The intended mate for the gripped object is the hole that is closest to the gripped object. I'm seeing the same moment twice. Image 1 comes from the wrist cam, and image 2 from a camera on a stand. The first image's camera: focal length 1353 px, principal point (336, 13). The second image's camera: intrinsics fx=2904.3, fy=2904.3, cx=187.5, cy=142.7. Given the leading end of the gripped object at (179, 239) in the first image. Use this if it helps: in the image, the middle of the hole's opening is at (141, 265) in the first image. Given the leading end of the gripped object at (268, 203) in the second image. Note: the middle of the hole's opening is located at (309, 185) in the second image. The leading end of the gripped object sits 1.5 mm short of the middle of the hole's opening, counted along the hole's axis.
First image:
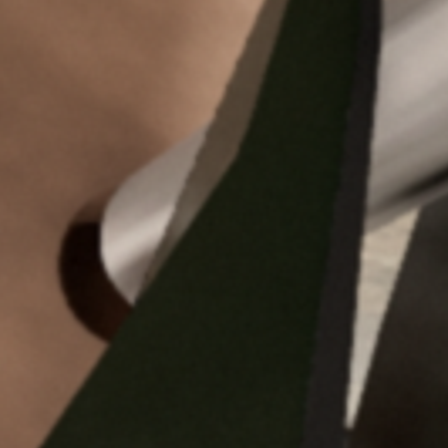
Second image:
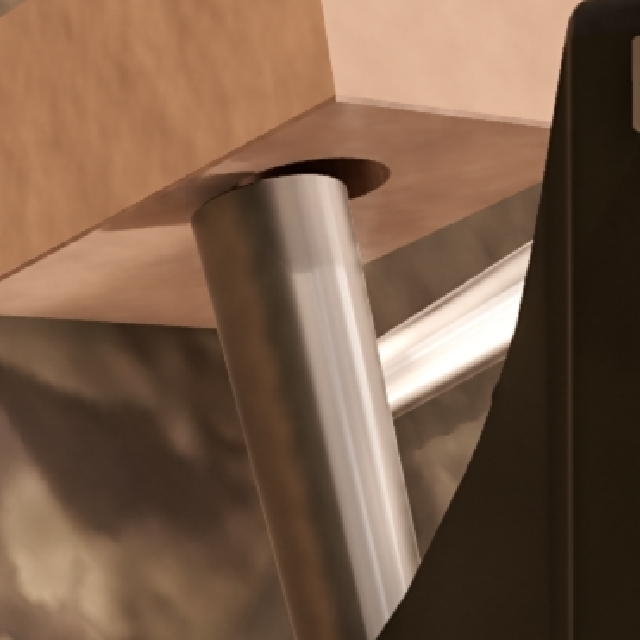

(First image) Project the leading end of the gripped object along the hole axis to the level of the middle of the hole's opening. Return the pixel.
(176, 242)

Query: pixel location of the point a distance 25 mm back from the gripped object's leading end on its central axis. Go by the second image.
(309, 385)

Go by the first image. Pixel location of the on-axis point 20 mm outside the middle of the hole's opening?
(187, 234)

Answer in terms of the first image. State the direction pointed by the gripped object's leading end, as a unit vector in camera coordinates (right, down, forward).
[-0.34, 0.30, 0.89]

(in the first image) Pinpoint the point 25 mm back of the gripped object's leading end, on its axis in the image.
(232, 207)

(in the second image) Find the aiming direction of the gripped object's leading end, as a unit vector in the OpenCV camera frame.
[-0.20, -0.92, 0.33]

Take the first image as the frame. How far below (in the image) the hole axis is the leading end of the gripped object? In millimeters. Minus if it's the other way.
-3.4

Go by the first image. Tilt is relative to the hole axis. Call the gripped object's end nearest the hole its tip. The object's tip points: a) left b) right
b

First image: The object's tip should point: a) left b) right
a

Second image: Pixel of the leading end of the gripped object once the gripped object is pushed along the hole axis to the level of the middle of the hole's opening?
(266, 192)

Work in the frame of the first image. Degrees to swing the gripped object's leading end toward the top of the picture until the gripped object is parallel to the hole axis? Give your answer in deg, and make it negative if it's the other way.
-3

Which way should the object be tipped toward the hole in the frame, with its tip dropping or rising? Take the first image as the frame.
dropping

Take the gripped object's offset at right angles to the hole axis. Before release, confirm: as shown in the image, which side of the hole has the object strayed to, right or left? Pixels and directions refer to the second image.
Left
